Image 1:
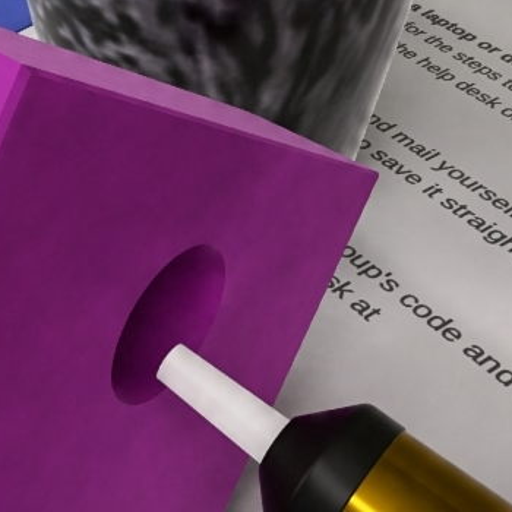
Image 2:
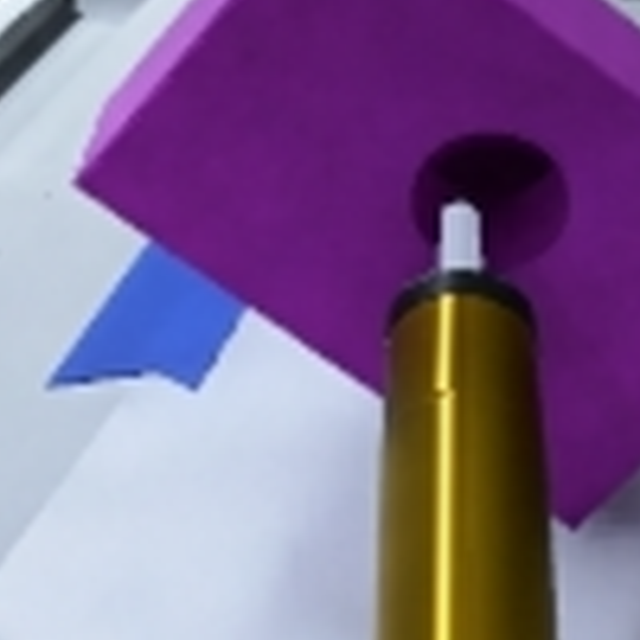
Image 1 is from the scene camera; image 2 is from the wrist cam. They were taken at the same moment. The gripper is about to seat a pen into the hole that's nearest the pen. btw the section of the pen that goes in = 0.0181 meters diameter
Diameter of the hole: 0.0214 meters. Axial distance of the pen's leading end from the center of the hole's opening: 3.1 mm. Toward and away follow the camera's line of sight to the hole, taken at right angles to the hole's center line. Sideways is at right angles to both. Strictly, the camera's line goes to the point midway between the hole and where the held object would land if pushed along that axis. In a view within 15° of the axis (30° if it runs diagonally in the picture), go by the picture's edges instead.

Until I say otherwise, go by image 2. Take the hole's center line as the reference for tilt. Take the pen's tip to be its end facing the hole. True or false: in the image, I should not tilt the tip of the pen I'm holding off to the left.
True

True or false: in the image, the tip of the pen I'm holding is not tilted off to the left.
False

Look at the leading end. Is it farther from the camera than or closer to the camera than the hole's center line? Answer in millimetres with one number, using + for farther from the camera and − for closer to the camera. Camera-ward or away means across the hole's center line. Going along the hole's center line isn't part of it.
0.6

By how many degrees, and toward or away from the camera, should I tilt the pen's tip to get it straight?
10 degrees, away from the camera.

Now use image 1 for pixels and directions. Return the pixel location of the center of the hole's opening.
(171, 325)

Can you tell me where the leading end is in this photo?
(169, 361)

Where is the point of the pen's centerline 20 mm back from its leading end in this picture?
(315, 473)

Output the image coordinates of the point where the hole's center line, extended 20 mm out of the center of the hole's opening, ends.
(314, 415)

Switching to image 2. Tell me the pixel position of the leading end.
(459, 216)

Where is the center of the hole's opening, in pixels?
(490, 202)

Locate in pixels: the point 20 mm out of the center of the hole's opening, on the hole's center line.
(489, 284)

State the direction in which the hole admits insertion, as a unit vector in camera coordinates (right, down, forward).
[0.08, -0.39, 0.92]

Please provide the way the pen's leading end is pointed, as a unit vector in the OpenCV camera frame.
[0.05, -0.54, 0.84]

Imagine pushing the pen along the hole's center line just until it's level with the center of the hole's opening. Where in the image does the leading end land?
(460, 204)

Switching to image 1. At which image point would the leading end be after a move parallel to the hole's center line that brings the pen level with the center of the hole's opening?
(149, 347)

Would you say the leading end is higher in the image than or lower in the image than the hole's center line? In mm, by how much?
Lower, 3.6 mm
